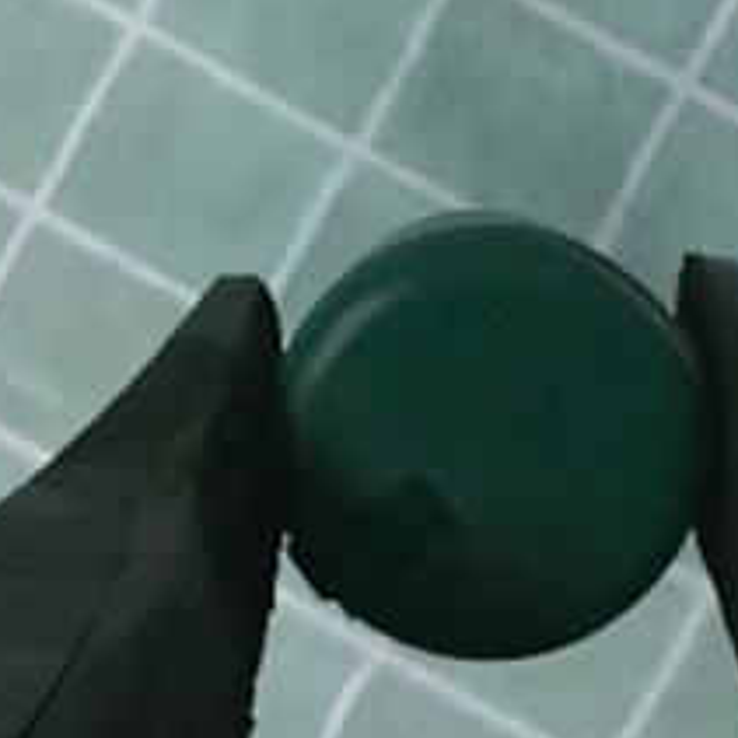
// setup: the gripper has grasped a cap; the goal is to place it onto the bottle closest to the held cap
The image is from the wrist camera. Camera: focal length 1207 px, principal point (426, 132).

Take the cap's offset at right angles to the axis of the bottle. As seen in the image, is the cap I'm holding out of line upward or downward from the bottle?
upward

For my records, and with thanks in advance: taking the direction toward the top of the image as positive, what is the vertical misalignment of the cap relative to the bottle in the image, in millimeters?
+14.4 mm

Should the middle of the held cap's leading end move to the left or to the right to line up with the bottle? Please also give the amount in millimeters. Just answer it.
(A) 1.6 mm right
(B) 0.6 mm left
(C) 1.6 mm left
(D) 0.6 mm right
C

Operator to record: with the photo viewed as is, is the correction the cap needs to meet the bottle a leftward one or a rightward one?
Leftward

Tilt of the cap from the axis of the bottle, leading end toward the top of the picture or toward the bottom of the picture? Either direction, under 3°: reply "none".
up

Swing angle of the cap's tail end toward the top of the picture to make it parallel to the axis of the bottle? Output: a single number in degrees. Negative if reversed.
8

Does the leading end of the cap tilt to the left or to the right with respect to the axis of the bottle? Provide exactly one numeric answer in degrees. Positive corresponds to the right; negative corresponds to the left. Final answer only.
0
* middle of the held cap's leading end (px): (477, 373)
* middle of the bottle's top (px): (462, 511)
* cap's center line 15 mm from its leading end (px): (480, 425)
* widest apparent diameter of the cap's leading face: 335 px
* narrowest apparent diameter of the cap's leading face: 324 px
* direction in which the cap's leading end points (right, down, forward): [0.02, -0.11, 0.99]
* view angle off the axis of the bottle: 16°
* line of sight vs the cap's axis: 17°
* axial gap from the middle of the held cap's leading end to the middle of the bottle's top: 3.1 mm
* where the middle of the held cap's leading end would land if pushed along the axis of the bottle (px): (477, 368)
